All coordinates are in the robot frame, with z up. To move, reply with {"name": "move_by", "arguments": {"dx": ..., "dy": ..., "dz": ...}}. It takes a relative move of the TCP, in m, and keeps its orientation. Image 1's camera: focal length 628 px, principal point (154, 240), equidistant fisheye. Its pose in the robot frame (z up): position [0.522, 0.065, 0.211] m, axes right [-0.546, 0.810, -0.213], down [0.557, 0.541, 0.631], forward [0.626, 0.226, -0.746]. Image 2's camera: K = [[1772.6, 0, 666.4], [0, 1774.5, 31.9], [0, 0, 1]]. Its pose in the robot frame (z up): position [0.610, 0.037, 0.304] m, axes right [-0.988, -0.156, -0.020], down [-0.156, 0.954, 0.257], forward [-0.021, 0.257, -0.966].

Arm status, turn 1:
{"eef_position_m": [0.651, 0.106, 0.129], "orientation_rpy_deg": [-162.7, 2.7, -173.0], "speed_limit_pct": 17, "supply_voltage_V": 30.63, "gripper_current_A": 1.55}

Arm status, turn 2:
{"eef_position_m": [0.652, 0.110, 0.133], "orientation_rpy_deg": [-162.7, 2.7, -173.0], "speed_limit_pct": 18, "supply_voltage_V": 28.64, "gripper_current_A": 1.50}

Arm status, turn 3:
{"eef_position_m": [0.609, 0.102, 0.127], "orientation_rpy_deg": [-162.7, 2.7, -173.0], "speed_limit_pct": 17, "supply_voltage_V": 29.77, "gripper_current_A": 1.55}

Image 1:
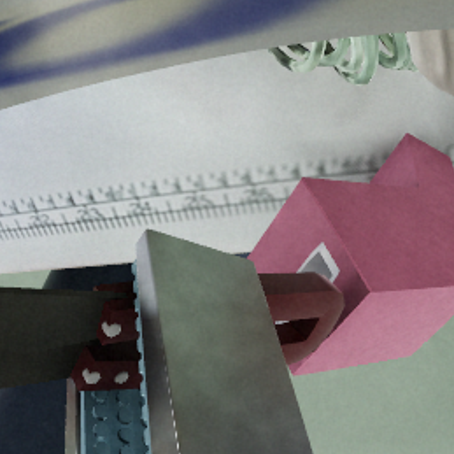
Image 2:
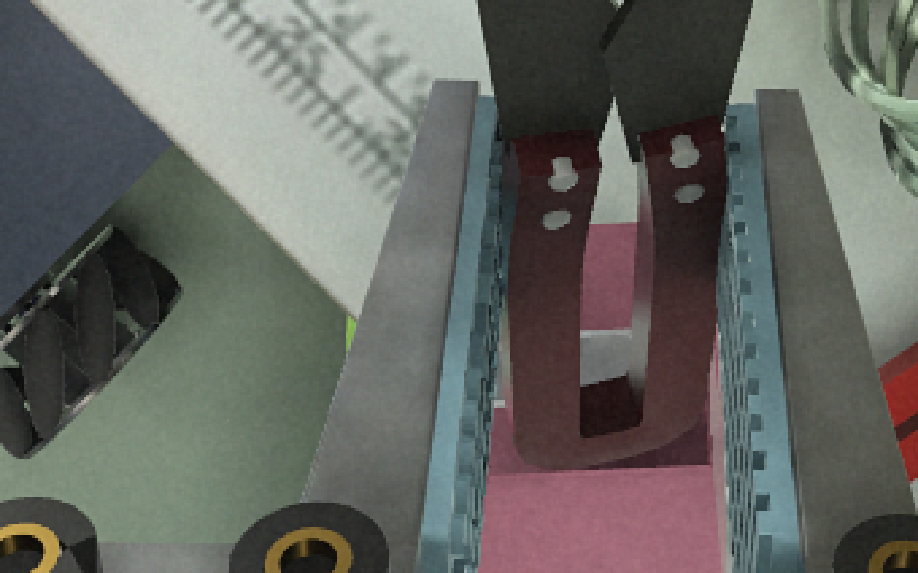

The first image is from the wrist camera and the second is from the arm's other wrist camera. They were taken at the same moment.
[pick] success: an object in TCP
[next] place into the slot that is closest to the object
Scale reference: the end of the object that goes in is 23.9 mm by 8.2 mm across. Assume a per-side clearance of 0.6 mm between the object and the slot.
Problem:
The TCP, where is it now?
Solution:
[0.609, 0.102, 0.127]
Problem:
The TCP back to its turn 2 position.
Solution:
{"name": "move_by", "arguments": {"dx": 0.043, "dy": 0.008, "dz": 0.006}}
